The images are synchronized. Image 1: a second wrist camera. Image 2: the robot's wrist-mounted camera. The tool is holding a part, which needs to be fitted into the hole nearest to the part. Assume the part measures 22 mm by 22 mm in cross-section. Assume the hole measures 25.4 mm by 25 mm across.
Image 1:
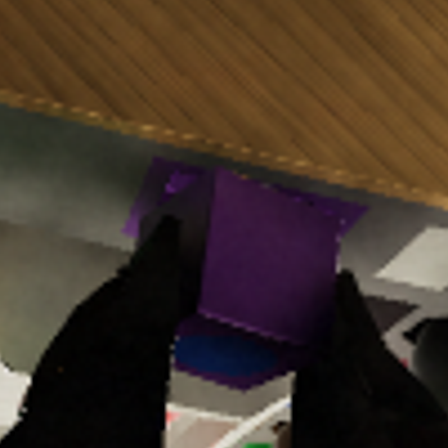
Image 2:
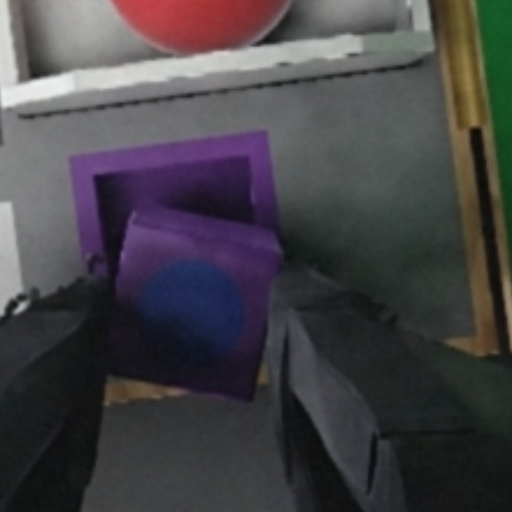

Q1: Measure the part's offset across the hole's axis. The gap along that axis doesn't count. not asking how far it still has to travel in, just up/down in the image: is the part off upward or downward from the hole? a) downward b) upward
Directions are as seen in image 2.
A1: a

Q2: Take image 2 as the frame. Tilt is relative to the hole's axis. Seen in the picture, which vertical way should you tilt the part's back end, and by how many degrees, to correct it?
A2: Up, 5°

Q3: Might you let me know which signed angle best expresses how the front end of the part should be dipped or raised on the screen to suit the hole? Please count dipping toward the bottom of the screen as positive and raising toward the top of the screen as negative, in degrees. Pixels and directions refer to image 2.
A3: +5°

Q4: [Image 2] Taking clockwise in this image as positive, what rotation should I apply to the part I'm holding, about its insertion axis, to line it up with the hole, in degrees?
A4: -18°

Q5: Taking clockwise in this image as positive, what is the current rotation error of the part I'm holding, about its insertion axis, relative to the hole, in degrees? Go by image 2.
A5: +18°

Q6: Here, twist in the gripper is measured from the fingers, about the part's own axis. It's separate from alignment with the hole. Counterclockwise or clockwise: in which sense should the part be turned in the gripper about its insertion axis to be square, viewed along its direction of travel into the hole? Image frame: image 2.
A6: Counterclockwise

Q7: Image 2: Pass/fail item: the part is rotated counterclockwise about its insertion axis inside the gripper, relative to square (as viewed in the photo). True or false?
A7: False

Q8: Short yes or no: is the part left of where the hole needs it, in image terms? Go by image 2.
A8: No

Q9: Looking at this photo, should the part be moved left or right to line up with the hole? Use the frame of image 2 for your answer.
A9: It should be moved left.
